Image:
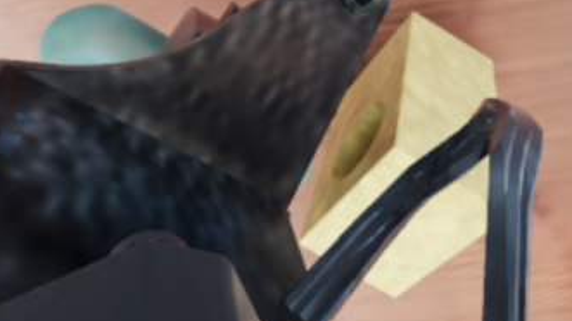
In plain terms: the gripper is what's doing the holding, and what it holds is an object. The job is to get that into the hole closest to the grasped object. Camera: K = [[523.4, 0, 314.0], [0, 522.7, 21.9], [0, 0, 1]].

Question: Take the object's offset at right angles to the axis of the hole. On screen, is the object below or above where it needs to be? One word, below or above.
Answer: below
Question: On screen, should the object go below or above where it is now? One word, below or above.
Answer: above
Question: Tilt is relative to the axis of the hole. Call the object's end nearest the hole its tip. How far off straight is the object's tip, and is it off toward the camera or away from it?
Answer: 10°, away from the camera
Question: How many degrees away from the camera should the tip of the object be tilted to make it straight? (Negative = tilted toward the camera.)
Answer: -10°
